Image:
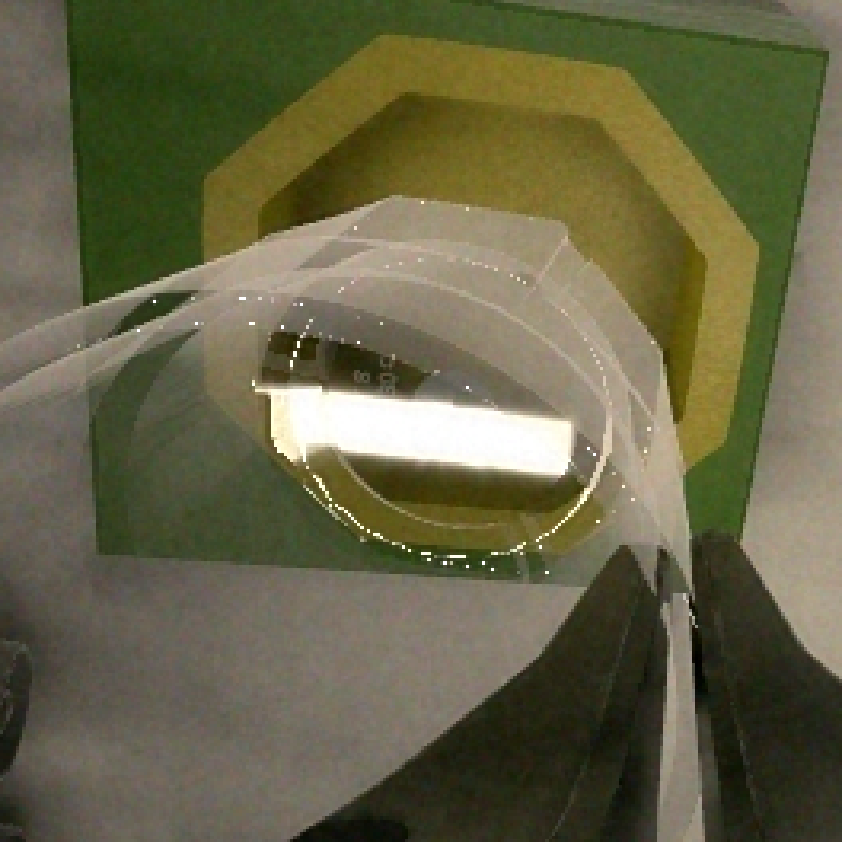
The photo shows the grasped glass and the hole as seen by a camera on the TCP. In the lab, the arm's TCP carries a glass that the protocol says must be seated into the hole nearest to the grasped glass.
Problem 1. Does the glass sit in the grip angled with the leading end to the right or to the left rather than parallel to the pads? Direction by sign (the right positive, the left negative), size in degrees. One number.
+2

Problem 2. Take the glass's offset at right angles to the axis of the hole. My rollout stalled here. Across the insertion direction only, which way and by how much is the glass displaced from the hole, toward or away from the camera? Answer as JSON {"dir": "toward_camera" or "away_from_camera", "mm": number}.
{"dir": "away_from_camera", "mm": 11}

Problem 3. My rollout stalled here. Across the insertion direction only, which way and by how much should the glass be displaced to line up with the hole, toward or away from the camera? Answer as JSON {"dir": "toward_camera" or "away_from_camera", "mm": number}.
{"dir": "toward_camera", "mm": 11}

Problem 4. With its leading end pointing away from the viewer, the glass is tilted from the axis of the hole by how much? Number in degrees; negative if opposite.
+3

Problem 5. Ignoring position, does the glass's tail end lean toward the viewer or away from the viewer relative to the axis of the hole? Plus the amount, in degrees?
toward, 3°

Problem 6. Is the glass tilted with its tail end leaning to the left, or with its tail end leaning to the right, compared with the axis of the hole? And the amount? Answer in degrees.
left, 8°

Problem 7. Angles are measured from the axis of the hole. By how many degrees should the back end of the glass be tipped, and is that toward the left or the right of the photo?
8°, toward the right.

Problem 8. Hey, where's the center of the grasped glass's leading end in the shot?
[462, 395]

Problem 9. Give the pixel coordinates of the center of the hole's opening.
[483, 319]

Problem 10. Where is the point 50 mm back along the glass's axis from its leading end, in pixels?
[383, 531]

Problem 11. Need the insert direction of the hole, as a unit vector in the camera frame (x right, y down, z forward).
[-0.13, -0.45, 0.89]

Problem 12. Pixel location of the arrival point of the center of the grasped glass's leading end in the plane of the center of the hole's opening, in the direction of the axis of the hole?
[464, 381]
